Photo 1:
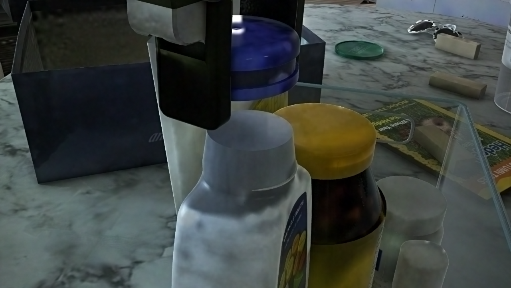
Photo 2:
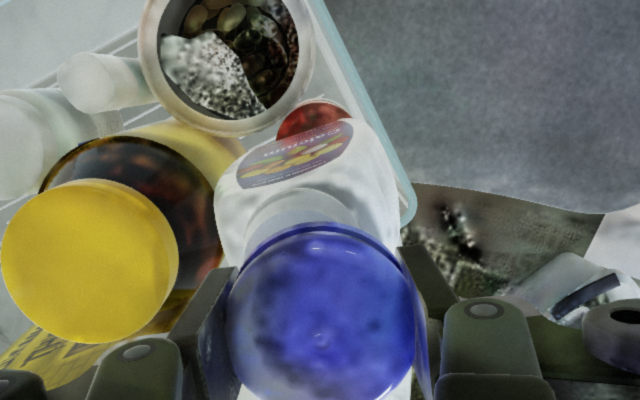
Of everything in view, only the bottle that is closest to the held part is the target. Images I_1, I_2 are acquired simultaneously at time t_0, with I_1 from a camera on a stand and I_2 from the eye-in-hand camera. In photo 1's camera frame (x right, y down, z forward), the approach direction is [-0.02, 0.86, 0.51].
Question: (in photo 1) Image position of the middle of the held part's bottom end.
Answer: x=236, y=76

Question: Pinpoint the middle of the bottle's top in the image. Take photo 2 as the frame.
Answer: x=301, y=265

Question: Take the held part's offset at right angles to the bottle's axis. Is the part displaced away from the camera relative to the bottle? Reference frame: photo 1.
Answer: No

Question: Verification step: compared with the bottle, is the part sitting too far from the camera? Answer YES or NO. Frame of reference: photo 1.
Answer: NO

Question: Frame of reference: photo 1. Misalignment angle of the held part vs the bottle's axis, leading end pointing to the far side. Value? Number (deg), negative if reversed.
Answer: -0.8

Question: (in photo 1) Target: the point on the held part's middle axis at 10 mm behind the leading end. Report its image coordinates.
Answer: x=236, y=46

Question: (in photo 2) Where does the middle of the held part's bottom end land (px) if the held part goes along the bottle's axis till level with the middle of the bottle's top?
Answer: x=320, y=272

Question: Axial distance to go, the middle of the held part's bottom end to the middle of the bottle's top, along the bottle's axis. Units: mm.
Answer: 20.7 mm

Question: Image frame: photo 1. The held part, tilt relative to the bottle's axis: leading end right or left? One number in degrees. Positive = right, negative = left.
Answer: 0.5

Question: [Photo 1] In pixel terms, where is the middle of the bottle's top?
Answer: x=250, y=128

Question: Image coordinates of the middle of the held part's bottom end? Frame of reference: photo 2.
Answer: x=321, y=306

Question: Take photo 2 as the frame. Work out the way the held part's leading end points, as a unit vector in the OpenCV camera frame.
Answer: [0.00, -0.25, 0.97]

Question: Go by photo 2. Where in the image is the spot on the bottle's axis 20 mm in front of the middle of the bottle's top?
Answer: x=298, y=297

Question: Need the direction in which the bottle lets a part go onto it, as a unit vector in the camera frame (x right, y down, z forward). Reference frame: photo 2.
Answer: [0.00, -0.23, 0.97]

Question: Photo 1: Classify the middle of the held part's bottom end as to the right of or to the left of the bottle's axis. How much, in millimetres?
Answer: 4.8 mm left

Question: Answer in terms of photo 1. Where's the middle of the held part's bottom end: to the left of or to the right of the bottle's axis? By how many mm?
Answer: 4.8 mm left

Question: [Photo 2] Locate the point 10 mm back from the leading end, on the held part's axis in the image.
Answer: x=321, y=327

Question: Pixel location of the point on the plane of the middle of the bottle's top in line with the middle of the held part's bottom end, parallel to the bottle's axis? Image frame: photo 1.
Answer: x=236, y=131

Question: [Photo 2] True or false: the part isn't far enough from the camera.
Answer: False

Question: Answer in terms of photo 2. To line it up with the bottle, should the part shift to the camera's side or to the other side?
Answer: the camera's side
